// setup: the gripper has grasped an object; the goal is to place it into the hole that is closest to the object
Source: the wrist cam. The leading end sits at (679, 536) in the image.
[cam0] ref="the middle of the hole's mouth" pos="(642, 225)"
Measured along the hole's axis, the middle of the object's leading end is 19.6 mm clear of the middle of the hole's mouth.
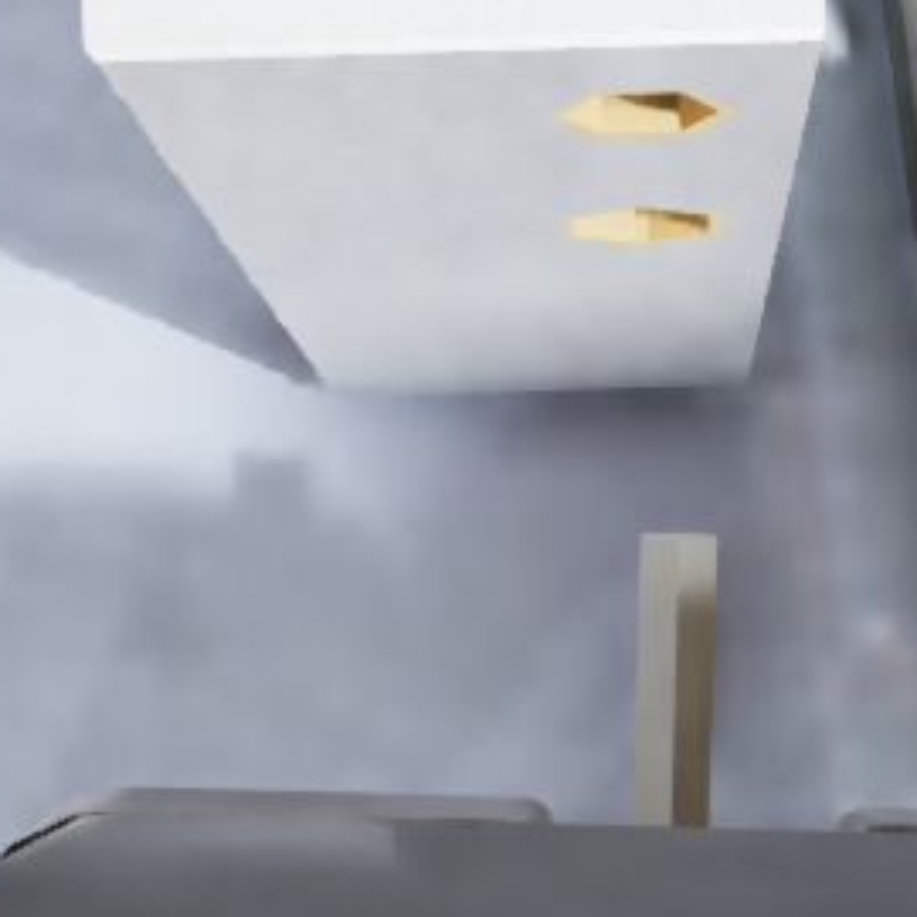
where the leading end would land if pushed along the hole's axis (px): (668, 218)
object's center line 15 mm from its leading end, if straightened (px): (686, 780)
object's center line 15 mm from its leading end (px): (668, 775)
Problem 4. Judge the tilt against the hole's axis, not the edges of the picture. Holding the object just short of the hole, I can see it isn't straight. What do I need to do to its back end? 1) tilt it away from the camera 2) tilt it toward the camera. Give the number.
2
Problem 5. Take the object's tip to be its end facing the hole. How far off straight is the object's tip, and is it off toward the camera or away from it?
11.9°, toward the camera
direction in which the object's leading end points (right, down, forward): [0.04, -0.98, -0.19]
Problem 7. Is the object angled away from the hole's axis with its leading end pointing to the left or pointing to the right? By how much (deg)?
right, 4.2 deg
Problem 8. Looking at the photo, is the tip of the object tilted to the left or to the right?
To the right.
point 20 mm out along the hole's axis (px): (652, 546)
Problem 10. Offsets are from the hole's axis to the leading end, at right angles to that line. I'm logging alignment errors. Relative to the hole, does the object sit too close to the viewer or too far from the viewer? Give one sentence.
It sits too close to the viewer.
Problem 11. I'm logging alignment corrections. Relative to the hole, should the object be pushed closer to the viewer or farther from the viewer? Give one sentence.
It should be pushed farther from the viewer.
